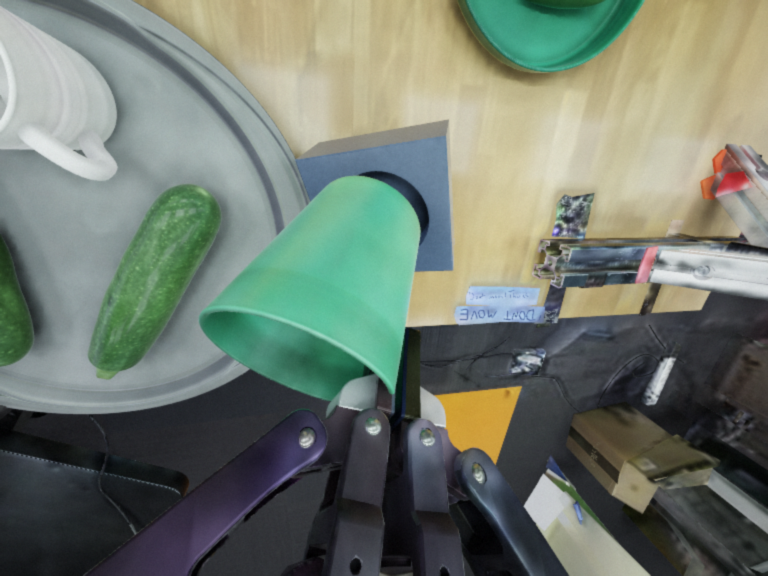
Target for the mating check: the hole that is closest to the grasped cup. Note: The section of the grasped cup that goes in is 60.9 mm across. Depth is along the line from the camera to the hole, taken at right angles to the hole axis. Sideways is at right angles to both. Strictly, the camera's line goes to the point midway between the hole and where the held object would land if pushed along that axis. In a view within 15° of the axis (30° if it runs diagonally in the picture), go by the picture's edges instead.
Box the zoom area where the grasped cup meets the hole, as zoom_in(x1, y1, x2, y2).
zoom_in(200, 0, 600, 400)
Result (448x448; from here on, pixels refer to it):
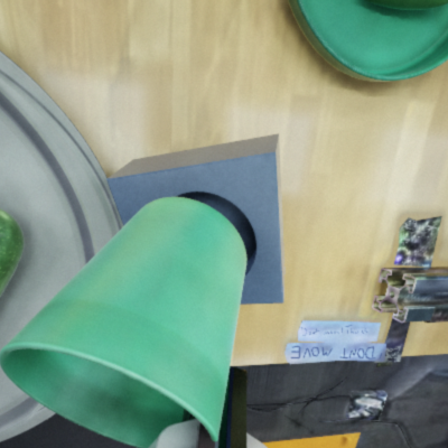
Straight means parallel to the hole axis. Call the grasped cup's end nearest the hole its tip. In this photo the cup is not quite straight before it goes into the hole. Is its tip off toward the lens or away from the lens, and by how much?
Toward the lens, 12.2°
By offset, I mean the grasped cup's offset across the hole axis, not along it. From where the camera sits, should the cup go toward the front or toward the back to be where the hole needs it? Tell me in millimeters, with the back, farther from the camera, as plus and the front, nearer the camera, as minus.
+11.8 mm
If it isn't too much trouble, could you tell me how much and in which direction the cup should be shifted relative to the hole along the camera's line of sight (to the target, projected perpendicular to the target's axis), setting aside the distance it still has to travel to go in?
11.8 mm away from the camera
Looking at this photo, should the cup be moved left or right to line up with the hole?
It should be moved right.
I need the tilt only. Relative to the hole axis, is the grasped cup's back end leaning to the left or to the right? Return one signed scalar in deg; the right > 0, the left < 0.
0.0
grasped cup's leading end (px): (189, 250)
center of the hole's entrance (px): (202, 246)
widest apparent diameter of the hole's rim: 109 px
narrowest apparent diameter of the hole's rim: 96 px
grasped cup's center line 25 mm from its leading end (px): (171, 286)
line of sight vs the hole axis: 30.5°
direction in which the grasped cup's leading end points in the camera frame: [0.28, -0.76, 0.58]
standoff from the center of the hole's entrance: 28.3 mm
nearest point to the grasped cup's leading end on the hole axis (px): (190, 273)
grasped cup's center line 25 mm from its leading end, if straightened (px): (174, 278)
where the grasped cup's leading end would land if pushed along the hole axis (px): (201, 225)
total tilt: 12.2°
